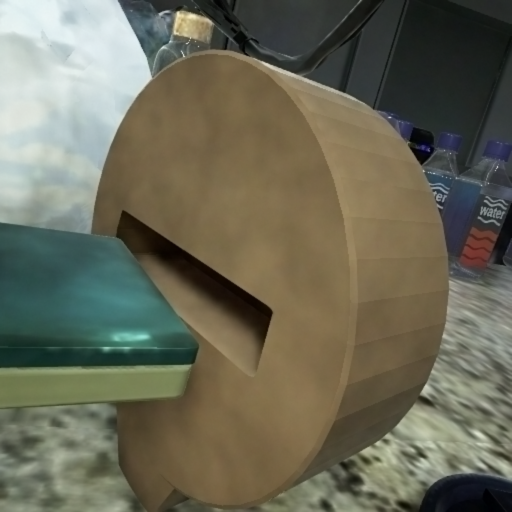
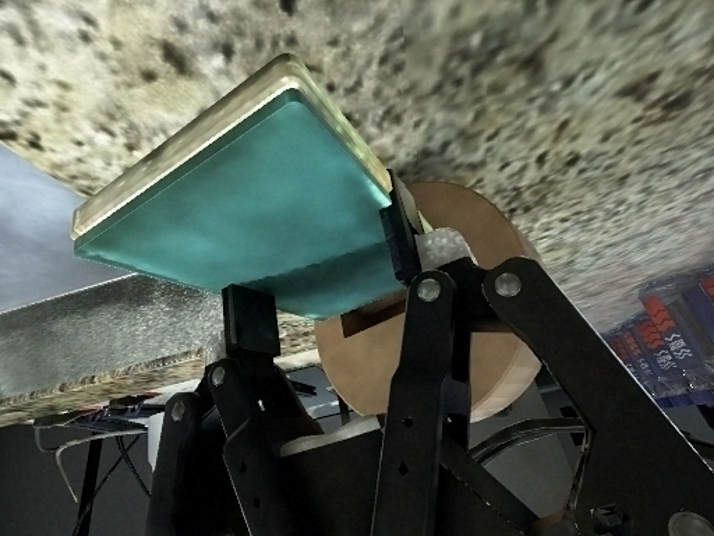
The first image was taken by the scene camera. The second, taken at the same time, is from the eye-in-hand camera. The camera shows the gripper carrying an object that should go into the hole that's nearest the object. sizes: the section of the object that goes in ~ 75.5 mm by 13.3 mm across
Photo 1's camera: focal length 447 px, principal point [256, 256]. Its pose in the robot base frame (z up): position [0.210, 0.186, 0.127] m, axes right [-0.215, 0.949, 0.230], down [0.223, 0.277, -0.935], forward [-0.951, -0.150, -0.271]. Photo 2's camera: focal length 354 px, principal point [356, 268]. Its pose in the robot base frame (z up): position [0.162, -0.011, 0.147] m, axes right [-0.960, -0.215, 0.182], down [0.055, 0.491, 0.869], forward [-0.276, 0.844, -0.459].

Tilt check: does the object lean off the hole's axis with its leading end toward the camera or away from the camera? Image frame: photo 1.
Toward
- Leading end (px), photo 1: [146, 299]
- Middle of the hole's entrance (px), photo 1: [174, 277]
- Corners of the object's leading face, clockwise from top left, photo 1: [119, 236], [204, 346], [189, 400], [112, 272]
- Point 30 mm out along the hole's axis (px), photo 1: [70, 283]
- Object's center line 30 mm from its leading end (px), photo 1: [26, 292]
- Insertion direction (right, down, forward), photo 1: [0.74, -0.01, 0.68]
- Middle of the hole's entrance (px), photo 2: [398, 296]
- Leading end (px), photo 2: [380, 286]
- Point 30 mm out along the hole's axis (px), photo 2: [361, 283]
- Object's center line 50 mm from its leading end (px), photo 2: [326, 256]
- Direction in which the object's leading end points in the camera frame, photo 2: [0.47, 0.27, 0.84]
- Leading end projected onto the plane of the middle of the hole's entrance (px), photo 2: [391, 290]
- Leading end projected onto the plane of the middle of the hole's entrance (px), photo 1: [177, 296]
